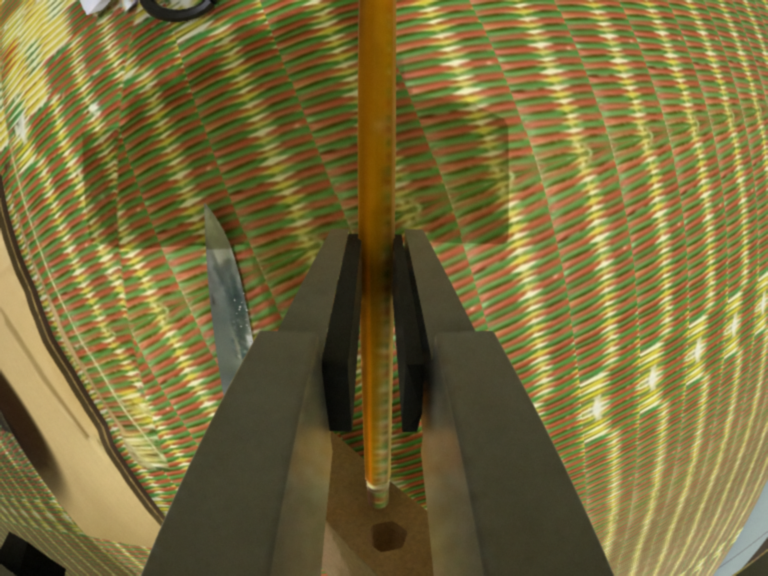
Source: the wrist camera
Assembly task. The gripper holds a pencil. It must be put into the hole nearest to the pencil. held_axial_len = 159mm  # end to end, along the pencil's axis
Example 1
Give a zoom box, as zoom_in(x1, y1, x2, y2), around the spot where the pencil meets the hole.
zoom_in(300, 426, 450, 576)
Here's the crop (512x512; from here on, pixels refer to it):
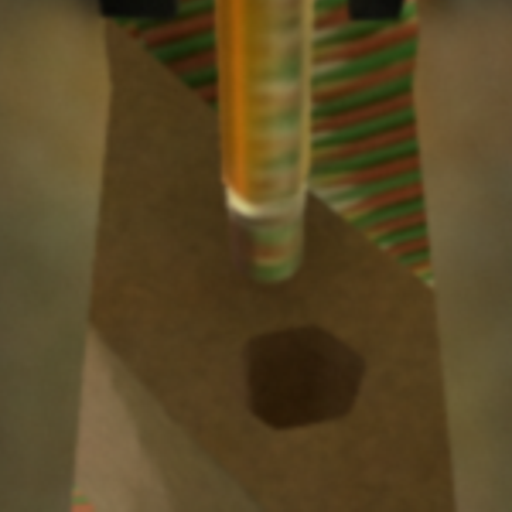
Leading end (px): (267, 261)
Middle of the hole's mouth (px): (297, 376)
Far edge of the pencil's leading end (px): (266, 235)
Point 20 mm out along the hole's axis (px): (297, 246)
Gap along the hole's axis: 6 mm
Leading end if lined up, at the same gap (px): (297, 339)
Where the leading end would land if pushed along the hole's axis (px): (267, 299)
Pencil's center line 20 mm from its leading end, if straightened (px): (263, 119)
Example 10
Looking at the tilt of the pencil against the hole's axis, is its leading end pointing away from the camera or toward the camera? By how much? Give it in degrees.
Away, 4°
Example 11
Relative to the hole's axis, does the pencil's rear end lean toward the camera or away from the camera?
Toward
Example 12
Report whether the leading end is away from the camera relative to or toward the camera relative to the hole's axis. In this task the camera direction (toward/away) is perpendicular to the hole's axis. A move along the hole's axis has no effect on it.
Away
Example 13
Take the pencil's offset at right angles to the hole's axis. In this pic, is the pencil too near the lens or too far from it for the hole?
Too far
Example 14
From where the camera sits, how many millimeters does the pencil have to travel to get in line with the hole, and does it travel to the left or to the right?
3 mm, to the right
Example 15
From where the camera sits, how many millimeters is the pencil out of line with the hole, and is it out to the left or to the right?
3 mm, to the left
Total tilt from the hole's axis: 4°
